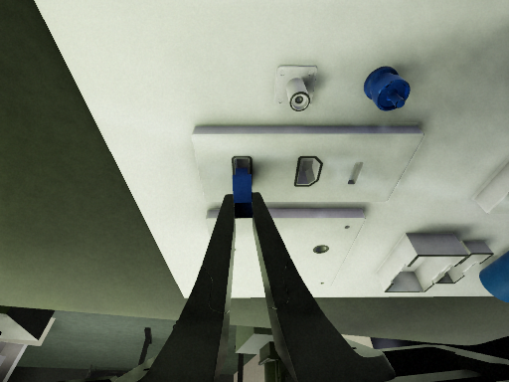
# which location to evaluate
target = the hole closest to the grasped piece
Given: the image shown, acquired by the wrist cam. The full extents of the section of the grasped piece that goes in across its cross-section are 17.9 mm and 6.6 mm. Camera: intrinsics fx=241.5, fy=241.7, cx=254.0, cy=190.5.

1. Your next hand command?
Tilt the grasped piece's tail end 3 deg to the left and 10 deg further from the camera, pivoting on its leading end. Shift the grasped piece 3.5 mm nearer to the camera. Then push it straight in.
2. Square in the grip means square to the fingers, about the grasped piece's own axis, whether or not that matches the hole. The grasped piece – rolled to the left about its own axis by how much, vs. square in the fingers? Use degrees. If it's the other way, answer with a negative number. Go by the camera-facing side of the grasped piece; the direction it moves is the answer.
-1
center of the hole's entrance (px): [242, 172]
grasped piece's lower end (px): [241, 181]
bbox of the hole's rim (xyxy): [234, 158, 249, 185]
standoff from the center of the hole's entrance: 3.7 mm
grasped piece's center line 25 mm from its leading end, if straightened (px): [240, 216]
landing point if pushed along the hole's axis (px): [241, 177]
